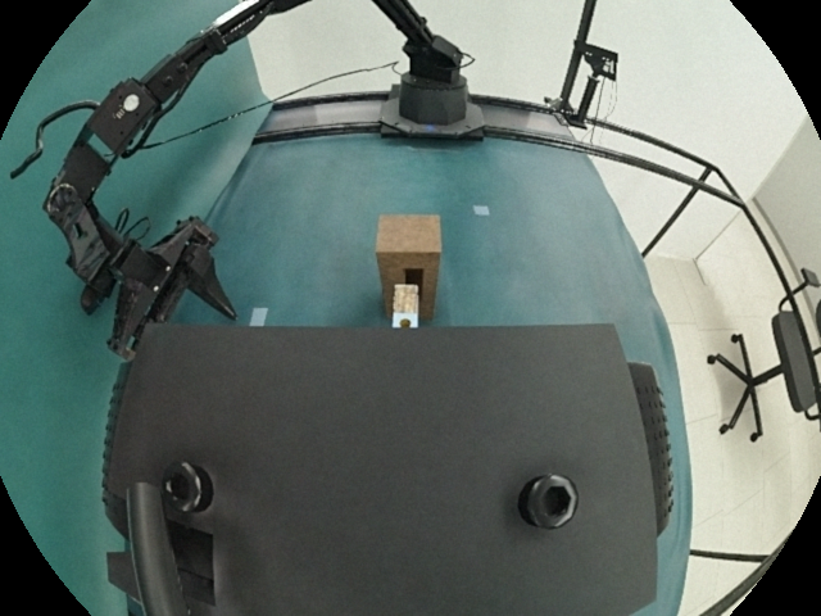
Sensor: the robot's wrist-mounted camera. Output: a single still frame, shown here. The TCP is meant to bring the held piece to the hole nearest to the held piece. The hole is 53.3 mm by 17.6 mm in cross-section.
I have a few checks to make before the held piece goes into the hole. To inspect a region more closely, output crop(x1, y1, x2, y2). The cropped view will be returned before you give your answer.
crop(330, 210, 460, 340)
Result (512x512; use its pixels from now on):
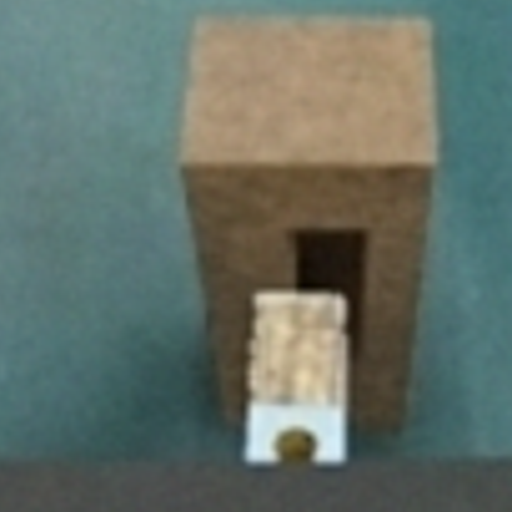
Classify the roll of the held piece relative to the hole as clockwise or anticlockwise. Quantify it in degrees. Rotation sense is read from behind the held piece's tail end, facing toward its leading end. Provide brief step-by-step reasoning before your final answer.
Across its leading end, its midline runs from (262, 378) to (339, 380)
Matched to the hole, that would run from (262, 379) to (339, 379)
So it's rolled about 1° clockwise
Answer: Clockwise, 1°
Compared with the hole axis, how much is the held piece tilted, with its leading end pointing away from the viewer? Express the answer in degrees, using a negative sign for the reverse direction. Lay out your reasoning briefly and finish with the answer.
If it were straight, the held piece would be seen about 62° from end-on
It's seen about 53° from end-on
Its tail end leans 62 - 53 = 9° toward the viewer, so its leading end points away from the viewer
Answer: +9
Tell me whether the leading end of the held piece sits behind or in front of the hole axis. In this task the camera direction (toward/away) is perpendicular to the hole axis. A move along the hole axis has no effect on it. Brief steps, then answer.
Leading end at (300, 379), hole at (327, 298)
Gap along the axis ≈ 25.2 mm
Pushed straight in, it lands at (304, 277)
Its miss has a component of 20.5 px toward the viewer
Scale that way ≈ 2.45 px/mm
Offset = 20.5 / 2.45 = 8.4 mm
Answer: In front
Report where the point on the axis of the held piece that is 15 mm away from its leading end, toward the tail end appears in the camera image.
(299, 439)
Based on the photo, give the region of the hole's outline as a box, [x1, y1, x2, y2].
[284, 228, 369, 357]
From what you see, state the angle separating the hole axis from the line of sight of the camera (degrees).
58°
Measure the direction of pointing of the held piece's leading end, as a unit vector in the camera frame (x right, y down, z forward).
[0.02, -0.80, 0.60]
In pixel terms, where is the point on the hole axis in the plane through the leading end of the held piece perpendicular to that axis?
(325, 398)
